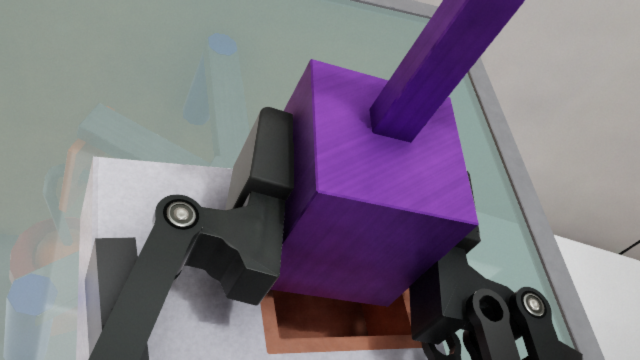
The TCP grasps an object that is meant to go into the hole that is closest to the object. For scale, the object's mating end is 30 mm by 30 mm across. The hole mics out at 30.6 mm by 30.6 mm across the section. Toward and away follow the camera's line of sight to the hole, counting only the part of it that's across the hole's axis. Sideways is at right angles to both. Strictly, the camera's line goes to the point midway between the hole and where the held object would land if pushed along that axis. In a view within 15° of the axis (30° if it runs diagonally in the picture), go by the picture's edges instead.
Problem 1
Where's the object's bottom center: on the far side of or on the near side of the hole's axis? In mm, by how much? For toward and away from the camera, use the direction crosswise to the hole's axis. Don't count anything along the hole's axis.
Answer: far side, 2.0 mm
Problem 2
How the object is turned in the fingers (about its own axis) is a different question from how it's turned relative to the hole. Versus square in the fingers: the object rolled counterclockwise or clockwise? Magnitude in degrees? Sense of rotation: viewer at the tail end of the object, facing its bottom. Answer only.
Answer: counterclockwise, 5°
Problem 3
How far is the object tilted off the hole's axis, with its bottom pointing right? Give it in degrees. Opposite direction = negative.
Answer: 1
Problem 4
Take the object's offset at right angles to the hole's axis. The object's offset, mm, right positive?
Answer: -7.4 mm
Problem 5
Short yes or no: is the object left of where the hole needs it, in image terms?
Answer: Yes
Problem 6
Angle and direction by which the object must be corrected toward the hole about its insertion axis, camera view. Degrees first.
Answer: 9° counterclockwise
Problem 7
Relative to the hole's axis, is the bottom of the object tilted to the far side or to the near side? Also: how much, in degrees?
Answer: 0°
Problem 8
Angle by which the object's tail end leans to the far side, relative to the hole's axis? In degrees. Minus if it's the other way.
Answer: 0
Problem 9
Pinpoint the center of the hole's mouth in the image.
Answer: (335, 268)
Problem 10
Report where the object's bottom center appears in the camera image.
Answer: (319, 234)
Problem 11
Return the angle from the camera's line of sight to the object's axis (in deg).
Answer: 39°
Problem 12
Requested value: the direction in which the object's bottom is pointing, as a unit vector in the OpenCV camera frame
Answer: [-0.38, 0.56, 0.73]
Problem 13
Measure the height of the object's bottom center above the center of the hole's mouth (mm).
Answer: 3.1 mm
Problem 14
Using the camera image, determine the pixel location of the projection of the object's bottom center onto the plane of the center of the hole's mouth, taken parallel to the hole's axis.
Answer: (314, 241)
